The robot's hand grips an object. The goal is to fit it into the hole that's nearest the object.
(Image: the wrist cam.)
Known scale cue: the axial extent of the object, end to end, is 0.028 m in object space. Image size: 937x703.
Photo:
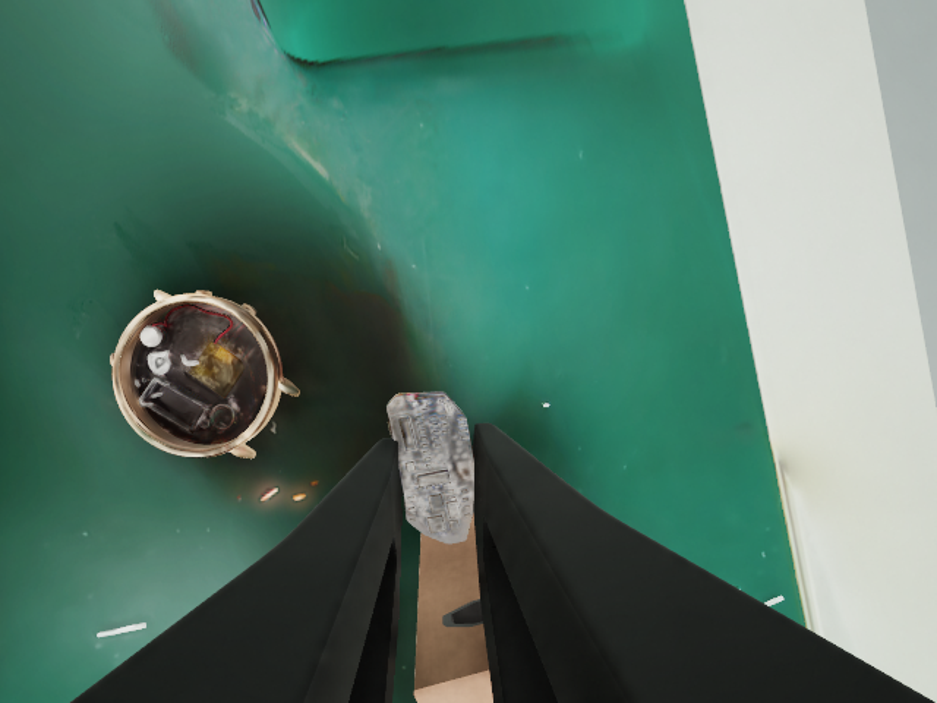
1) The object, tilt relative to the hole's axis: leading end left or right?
Left
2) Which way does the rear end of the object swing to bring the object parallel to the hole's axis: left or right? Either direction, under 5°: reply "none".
Left
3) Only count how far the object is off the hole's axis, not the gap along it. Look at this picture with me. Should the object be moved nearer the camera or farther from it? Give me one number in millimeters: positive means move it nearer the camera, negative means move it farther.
+3.8 mm
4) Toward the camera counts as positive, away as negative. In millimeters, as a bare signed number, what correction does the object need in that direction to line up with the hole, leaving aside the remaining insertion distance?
3.8
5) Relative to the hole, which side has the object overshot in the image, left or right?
Left
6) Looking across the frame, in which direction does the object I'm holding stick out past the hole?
To the left.
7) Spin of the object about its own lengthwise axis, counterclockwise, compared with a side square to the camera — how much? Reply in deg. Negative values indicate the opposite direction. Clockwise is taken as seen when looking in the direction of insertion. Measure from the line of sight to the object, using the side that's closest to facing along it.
-7
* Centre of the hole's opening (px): (492, 607)
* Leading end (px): (453, 542)
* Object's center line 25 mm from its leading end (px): (423, 410)
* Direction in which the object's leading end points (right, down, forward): [0.17, 0.93, 0.33]
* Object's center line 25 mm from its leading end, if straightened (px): (406, 415)
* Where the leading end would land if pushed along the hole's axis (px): (473, 596)
